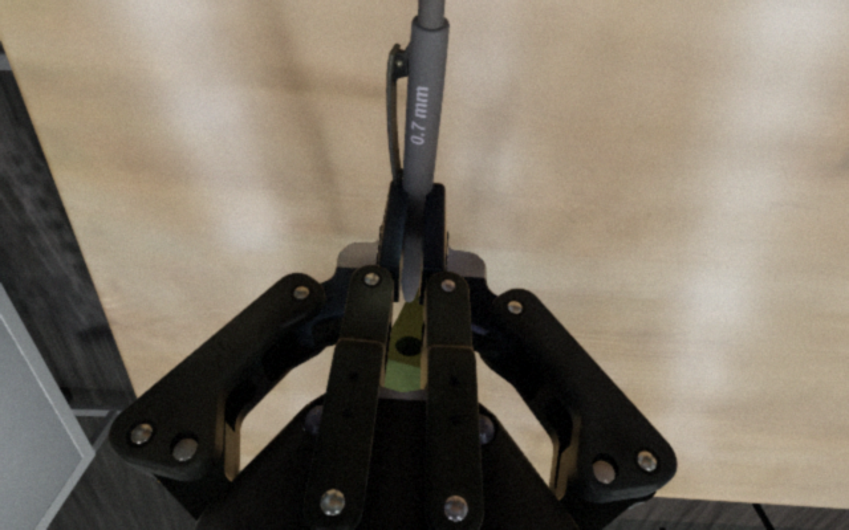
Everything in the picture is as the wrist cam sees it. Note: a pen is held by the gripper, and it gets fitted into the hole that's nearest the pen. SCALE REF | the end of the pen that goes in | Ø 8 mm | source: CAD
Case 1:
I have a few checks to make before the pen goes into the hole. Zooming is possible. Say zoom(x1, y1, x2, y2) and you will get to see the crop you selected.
zoom(320, 230, 510, 420)
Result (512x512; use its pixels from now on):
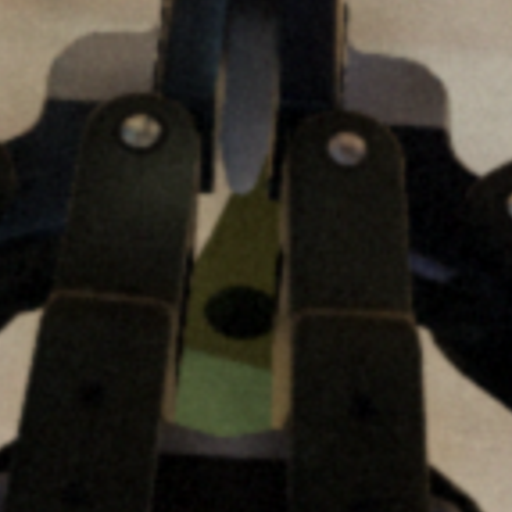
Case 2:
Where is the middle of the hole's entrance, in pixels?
(242, 312)
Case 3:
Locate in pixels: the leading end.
(241, 184)
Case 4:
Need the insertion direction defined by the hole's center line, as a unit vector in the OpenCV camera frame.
[-0.08, 0.82, 0.57]
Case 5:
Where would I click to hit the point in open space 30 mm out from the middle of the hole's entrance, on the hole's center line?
(253, 175)
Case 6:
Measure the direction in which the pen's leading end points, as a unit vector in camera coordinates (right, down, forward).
[-0.05, 0.57, 0.82]
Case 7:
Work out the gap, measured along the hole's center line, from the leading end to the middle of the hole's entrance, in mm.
22.0
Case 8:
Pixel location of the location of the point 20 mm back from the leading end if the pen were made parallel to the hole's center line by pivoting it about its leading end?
(248, 86)
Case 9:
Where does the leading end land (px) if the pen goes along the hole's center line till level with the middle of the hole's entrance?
(233, 281)
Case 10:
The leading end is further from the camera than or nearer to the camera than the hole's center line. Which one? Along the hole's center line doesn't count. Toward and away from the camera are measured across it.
Further
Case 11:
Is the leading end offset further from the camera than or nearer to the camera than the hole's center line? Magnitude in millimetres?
7.5 mm further
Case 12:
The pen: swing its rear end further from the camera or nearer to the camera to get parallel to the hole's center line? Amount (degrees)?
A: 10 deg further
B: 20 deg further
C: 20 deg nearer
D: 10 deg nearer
B
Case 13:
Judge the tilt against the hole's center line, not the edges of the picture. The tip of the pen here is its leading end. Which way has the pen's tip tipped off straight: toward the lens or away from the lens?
Away from the lens, by 20°.
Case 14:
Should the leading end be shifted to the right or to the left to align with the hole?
Right
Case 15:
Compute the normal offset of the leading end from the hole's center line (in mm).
7.7
